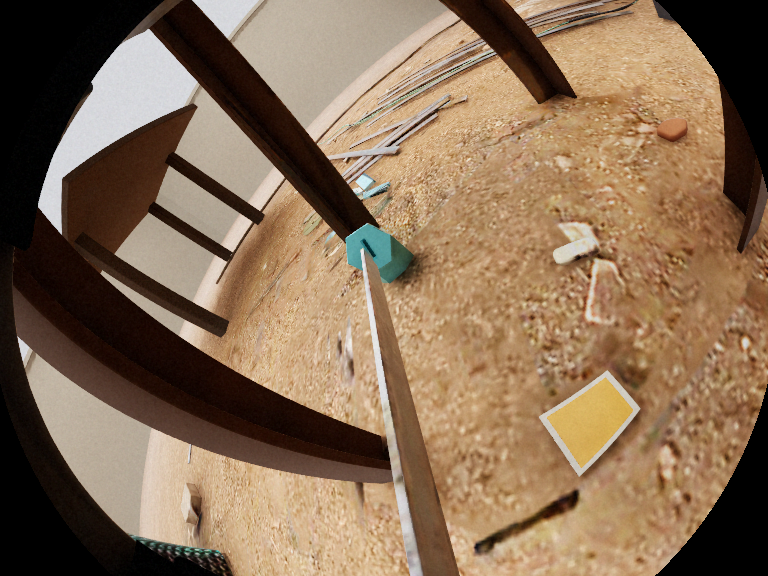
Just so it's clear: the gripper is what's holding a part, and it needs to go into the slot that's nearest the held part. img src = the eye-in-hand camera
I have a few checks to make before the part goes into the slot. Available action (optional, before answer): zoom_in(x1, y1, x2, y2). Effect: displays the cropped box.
zoom_in(310, 210, 410, 310)
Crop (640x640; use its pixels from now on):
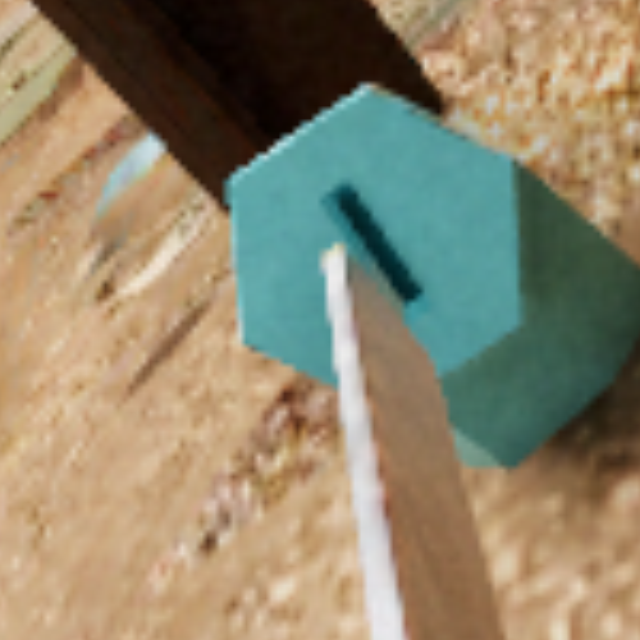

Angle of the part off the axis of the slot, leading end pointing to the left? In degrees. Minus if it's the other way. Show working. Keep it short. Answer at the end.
Leading end at [378, 309]
50 mm back along its center line: [416, 496]
If it were straight, that would be at [364, 403]
The difference has a component of 50.8 px to the right
At about 11.14 px/mm, that's 50.8 / 11.14 = 4.6 mm
Its rear end leans asin(4.6 / 50) = 5° that way, so its leading end points to the left
Answer: 5

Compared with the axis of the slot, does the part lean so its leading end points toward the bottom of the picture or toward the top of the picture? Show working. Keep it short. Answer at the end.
Leading end at [378, 309]
50 mm back along its center line: [416, 496]
If it were straight, that would be at [364, 403]
The difference has a component of 96.2 px toward the bottom of the picture
At about 10.81 px/mm, that's 96.2 / 10.81 = 8.9 mm
Its rear end leans asin(8.9 / 50) = 10° that way, so its leading end points toward the top of the picture
Answer: up

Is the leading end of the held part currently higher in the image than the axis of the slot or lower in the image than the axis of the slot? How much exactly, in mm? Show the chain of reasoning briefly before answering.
Leading end at [378, 309], slot at [376, 253]
Gap along the axis ≈ 28.4 mm
Pushed straight in, it lands at [384, 273]
Its miss has a component of 20.0 px toward the bottom of the picture
Scale that way ≈ 7.45 px/mm
Offset = 20.0 / 7.45 = 2.7 mm
Answer: lower, 2.7 mm

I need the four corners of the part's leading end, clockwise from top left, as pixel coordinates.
[320, 255], [342, 240], [434, 362], [414, 376]

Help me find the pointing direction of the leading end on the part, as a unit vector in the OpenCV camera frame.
[-0.12, -0.44, 0.89]

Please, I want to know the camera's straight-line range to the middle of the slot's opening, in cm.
23.2 cm
